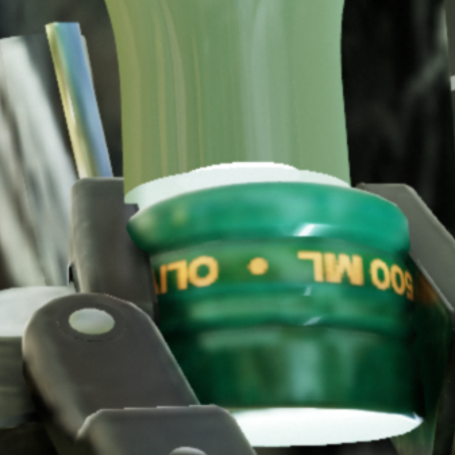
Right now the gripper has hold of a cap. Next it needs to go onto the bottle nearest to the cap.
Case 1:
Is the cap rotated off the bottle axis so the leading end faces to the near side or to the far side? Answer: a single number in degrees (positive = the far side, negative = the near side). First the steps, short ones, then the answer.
If it were straight, the cap would be seen about 77° from end-on
It's seen about 74° from end-on
Its tail end leans 77 - 74 = 3° to the near side, so its leading end points to the far side
Final answer: +3
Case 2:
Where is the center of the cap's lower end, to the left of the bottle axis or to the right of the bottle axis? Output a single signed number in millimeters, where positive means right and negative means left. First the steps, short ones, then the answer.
Leading end at [262, 220], bottle at [235, 197]
Gap along the axis ≈ 2.8 mm
Pushed straight on, it lands at [260, 196]
Its miss has a component of 24.8 px right
Scale that way ≈ 9.01 px/mm
Offset = 24.8 / 9.01 = 2.8 mm
Final answer: +2.8
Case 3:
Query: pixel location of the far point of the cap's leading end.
[263, 255]
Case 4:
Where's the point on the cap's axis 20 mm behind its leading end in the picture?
[272, 399]
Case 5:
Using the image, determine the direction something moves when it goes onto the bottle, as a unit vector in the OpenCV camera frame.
[0.01, -0.95, 0.30]
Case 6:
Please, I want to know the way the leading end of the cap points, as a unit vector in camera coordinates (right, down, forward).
[0.02, -0.94, 0.35]
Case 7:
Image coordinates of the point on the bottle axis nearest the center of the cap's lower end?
[237, 221]
